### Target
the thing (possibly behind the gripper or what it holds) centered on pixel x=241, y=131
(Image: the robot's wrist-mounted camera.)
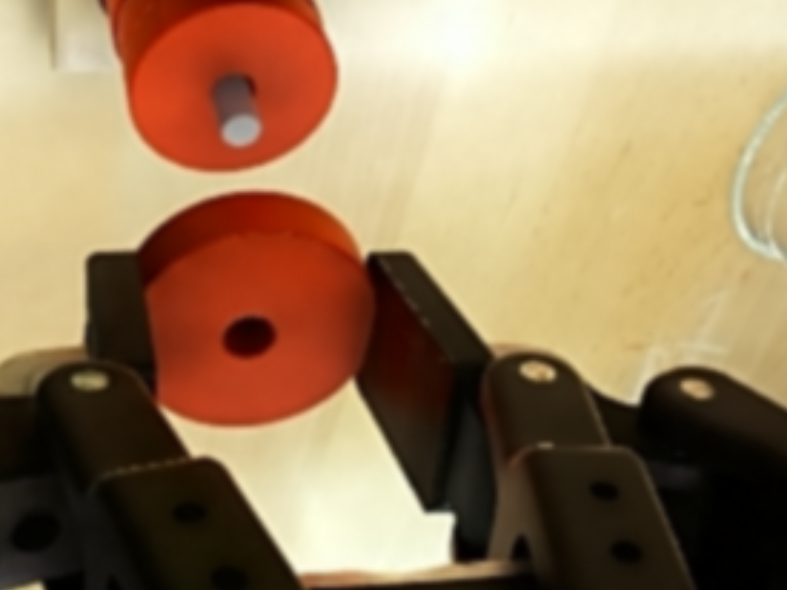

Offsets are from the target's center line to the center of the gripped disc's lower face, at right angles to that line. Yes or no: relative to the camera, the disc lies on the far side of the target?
Yes
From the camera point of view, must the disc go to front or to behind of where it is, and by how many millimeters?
To front, 5 mm
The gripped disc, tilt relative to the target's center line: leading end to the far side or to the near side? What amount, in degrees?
Far side, 10°
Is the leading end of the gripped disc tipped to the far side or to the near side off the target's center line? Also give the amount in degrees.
Far side, 10°
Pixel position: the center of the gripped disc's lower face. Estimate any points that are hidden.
(243, 292)
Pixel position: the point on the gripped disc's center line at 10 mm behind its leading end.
(253, 336)
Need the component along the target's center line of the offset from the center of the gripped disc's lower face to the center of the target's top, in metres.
0.030 m
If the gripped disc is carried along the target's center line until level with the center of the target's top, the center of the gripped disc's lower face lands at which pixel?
(210, 162)
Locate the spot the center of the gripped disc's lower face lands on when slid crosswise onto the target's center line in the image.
(279, 260)
